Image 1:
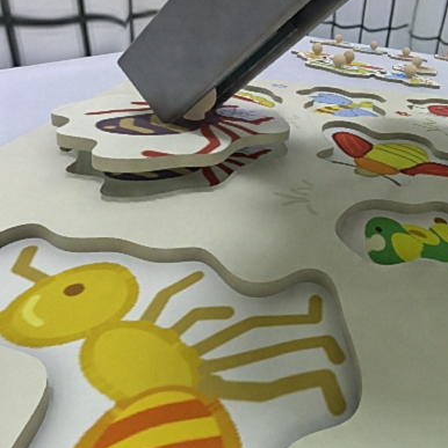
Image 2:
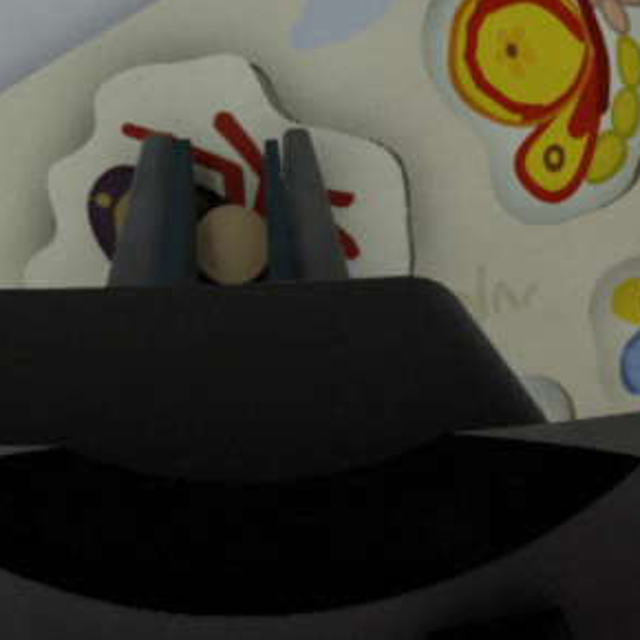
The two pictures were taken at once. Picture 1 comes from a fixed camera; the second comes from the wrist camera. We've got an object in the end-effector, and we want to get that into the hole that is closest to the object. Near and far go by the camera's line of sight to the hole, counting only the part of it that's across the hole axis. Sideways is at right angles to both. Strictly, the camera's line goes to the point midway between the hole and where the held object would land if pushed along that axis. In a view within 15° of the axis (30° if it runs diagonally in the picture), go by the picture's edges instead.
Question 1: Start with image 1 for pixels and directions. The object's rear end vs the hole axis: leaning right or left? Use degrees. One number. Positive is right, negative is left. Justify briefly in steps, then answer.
Leading end at (185, 128)
10 mm back along its center line: (186, 97)
If it were straight, that would be at (185, 97)
The difference has a component of 1.2 px right
At about 3.67 px/mm, that's 1.2 / 3.67 = 0.3 mm
Its rear end leans asin(0.3 / 10) = 2° that way, so its leading end points left
=> 2

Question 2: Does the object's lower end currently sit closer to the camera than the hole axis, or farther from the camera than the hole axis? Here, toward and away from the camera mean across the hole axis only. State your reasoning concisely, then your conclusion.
Leading end at (185, 128), hole at (187, 146)
Gap along the axis ≈ 7.7 mm
Pushed straight in, it lands at (185, 150)
Its miss has a component of 4.4 px closer to the camera
Scale that way ≈ 1.19 px/mm
Offset = 4.4 / 1.19 = 3.7 mm
=> closer

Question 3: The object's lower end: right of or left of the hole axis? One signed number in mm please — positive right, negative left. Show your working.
Leading end at (185, 128), hole at (187, 146)
Gap along the axis ≈ 7.7 mm
Pushed straight in, it lands at (185, 150)
Its miss has a component of 2.3 px left
Scale that way ≈ 3.46 px/mm
Offset = 2.3 / 3.46 = 0.7 mm
=> -0.7
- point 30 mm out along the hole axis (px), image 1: (187, 55)
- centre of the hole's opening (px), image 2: (237, 234)
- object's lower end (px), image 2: (217, 242)
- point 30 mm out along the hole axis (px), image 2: (231, 218)
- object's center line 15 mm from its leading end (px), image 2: (214, 238)
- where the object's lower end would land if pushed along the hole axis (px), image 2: (220, 245)

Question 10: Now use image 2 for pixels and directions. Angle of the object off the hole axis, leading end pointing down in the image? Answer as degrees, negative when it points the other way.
-1
